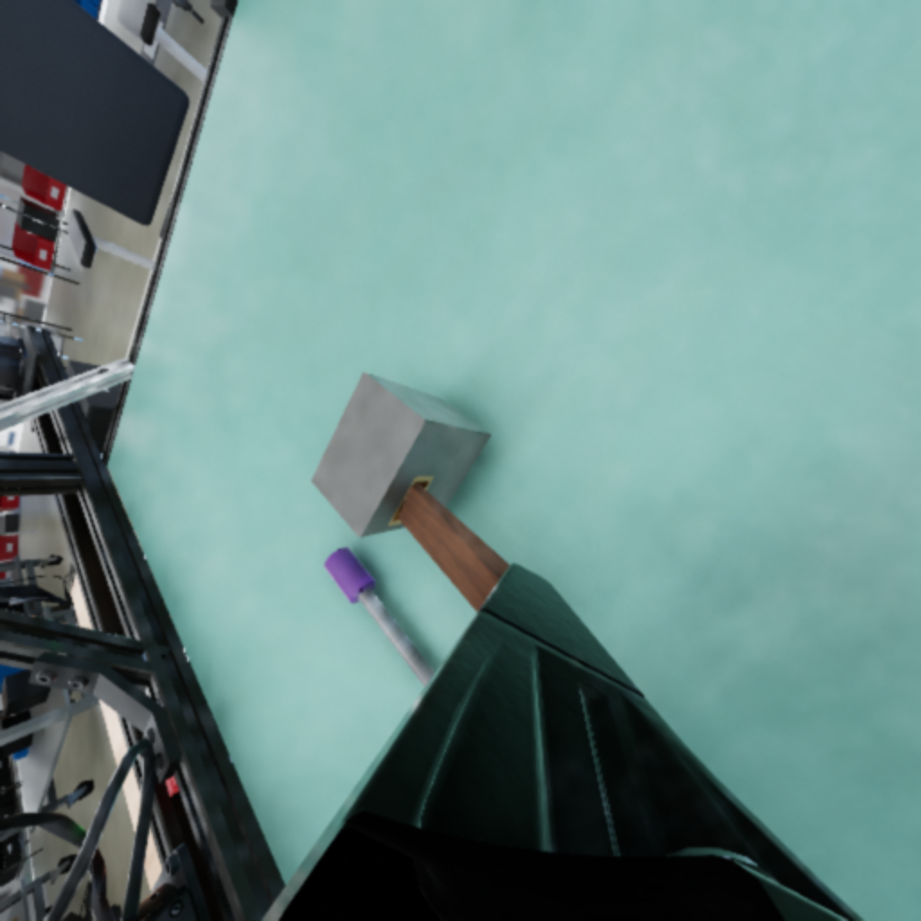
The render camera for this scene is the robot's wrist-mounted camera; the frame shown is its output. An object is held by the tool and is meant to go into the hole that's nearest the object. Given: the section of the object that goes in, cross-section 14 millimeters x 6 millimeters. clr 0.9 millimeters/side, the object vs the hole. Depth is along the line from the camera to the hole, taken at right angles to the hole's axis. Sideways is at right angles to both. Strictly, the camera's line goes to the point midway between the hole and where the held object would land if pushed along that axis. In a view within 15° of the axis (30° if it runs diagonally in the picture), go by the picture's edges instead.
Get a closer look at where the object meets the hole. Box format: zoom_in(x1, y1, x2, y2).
zoom_in(340, 460, 520, 640)
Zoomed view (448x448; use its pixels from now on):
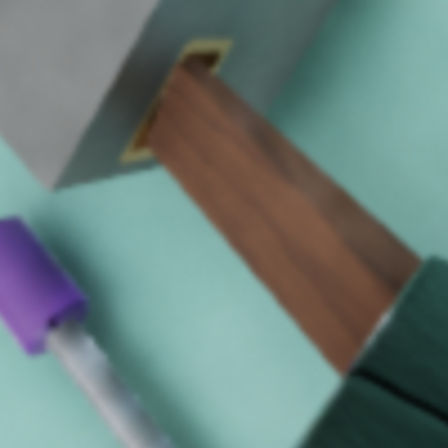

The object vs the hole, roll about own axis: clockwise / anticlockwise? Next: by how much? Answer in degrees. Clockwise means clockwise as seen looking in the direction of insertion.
Anticlockwise, 14 degrees

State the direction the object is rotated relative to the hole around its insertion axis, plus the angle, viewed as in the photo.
counterclockwise, 14°

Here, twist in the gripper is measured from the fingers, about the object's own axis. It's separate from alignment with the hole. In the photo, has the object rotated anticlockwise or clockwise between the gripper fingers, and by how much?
It has rotated 11° anticlockwise between the fingers.

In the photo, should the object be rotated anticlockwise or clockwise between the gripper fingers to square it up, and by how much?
It should be rotated 11° clockwise between the fingers.

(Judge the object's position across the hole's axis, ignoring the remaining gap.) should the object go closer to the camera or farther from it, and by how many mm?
farther from the camera, 5.2 mm
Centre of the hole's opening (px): (177, 100)
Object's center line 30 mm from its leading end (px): (339, 275)
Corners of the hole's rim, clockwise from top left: (186, 52), (223, 50), (168, 144), (129, 151)
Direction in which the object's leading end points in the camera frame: [-0.69, -0.57, 0.45]
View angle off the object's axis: 61 degrees
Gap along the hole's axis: 1.8 mm
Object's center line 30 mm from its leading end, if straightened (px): (343, 272)
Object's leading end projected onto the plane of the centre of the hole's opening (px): (159, 91)
